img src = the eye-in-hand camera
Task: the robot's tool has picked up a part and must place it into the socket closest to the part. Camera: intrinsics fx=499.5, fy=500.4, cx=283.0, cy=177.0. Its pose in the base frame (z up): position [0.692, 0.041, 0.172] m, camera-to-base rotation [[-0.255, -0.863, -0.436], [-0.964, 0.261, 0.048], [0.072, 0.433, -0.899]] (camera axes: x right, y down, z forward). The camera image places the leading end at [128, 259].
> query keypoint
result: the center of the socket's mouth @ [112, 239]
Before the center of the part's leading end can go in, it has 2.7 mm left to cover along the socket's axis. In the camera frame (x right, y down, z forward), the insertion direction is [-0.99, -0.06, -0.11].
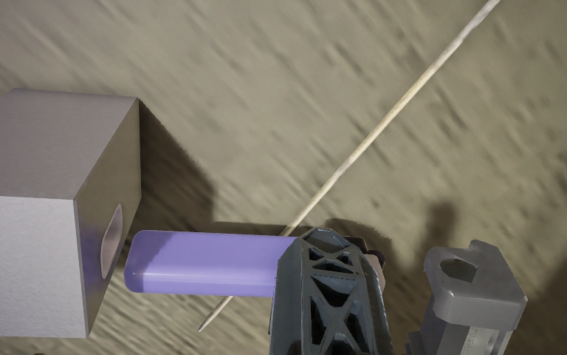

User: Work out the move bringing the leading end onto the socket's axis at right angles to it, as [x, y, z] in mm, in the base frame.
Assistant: [11.4, -4.3, 7.4]
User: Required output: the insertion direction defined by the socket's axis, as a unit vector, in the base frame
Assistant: [0.35, 0.94, 0.00]
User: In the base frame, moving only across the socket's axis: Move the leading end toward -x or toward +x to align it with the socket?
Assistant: +x
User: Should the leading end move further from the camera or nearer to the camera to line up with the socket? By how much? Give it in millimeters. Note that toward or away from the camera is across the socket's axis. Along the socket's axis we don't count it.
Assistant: 13.0 mm nearer
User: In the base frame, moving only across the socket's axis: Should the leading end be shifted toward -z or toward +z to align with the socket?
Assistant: +z
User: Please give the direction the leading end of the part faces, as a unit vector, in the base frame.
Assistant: [0.35, 0.94, 0.00]
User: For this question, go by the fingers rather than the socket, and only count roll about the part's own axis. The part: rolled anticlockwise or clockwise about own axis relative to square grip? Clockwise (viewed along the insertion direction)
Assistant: anticlockwise
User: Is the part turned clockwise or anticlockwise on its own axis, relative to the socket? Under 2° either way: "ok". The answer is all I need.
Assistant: anticlockwise
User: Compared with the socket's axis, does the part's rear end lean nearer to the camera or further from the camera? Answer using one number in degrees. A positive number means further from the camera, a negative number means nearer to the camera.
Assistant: 0
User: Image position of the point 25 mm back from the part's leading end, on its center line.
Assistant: [208, 262]
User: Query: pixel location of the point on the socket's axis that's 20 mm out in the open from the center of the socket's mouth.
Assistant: [181, 242]
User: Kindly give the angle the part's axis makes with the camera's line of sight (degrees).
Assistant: 80
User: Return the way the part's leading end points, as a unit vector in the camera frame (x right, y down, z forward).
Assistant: [-0.99, -0.06, -0.11]
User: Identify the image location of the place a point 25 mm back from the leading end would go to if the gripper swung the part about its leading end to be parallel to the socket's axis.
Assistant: [208, 262]
